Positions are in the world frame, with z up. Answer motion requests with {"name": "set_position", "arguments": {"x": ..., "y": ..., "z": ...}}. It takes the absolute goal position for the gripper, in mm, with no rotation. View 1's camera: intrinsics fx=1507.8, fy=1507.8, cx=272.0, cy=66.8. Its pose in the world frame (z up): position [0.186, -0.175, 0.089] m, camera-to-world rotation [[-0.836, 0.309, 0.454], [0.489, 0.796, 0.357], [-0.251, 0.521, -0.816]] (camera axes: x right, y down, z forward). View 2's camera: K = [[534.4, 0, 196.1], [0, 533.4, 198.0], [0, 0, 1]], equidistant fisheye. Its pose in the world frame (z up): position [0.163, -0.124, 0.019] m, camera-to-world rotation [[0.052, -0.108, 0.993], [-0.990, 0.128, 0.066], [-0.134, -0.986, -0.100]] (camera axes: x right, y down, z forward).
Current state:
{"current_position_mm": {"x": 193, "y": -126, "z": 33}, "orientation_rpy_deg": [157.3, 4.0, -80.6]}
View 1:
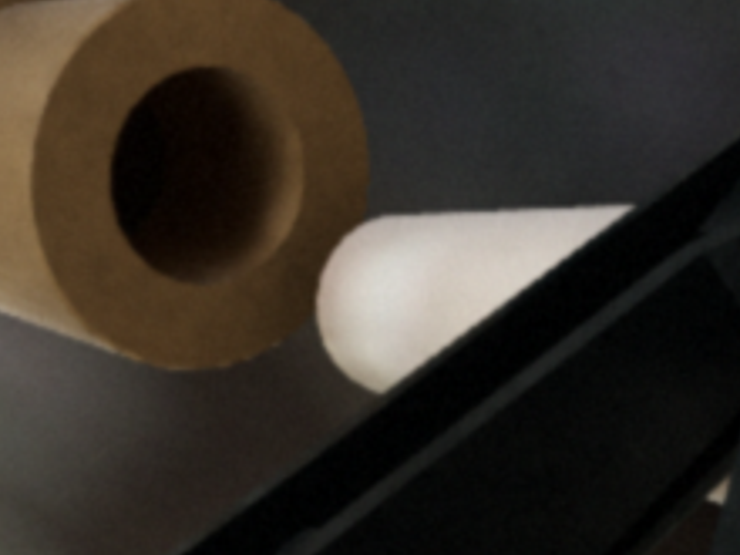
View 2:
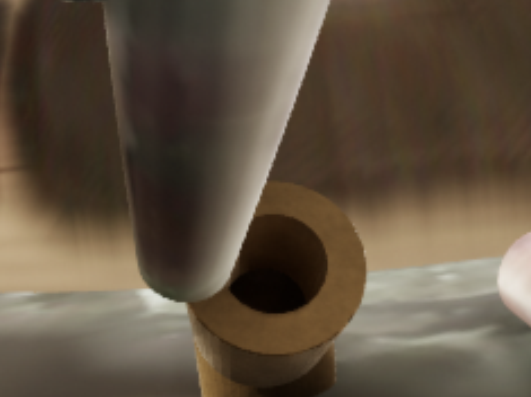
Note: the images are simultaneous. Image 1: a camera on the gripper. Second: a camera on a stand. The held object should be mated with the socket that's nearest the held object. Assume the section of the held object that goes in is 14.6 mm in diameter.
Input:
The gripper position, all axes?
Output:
{"x": 193, "y": -126, "z": 33}
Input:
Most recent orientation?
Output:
[157.3, 4.0, -80.6]
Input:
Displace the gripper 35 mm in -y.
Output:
{"name": "set_position", "arguments": {"x": 193, "y": -161, "z": 33}}
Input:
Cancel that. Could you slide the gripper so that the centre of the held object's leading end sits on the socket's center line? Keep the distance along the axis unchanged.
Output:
{"name": "set_position", "arguments": {"x": 195, "y": -140, "z": 34}}
